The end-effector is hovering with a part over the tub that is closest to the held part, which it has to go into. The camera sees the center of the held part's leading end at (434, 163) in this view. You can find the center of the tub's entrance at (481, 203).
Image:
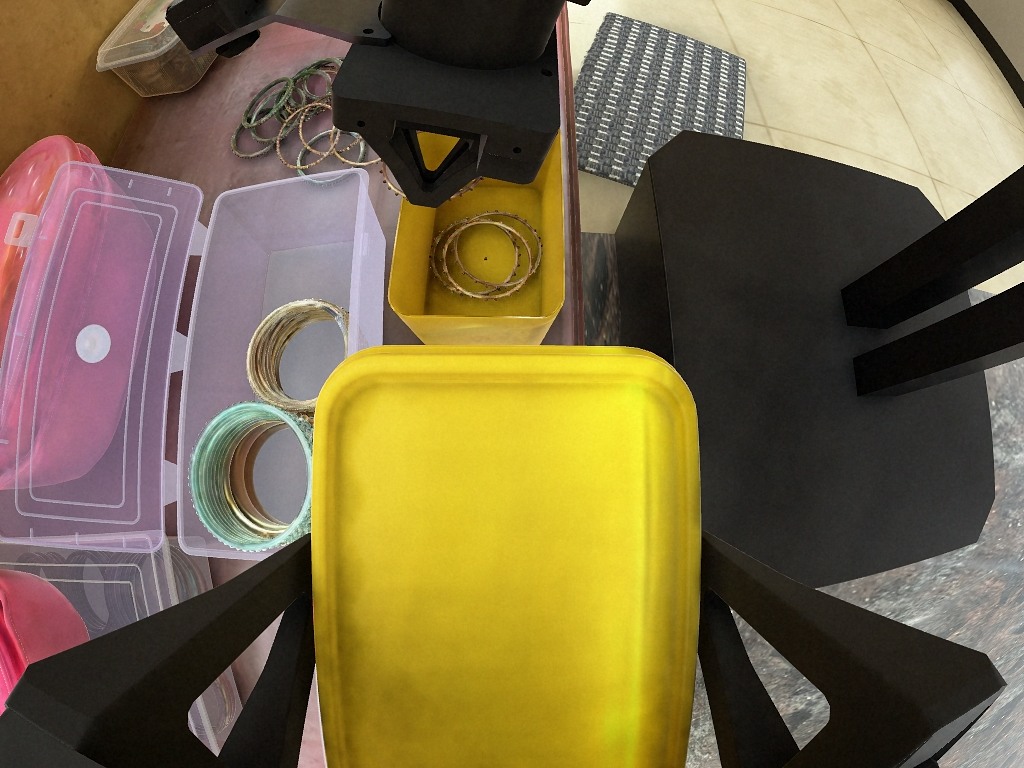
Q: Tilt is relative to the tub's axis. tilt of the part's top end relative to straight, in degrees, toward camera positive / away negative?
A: -5°

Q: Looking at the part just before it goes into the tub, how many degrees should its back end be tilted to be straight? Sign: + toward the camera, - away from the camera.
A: +5°

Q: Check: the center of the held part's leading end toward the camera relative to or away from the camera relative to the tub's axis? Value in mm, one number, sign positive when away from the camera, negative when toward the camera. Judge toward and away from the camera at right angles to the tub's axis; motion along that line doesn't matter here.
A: 27.4

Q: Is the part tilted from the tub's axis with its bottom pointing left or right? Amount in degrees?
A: left, 3 degrees

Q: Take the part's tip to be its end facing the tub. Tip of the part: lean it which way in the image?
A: Right
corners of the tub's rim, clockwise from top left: (418, 116), (558, 119), (562, 320), (388, 315)
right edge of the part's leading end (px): (489, 157)
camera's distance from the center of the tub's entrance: 24.6 cm
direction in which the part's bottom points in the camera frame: [-0.07, 0.29, 0.95]
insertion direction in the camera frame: [-0.02, 0.20, 0.98]
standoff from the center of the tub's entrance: 4.0 mm
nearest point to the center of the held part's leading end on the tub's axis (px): (481, 198)
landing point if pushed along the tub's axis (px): (435, 167)
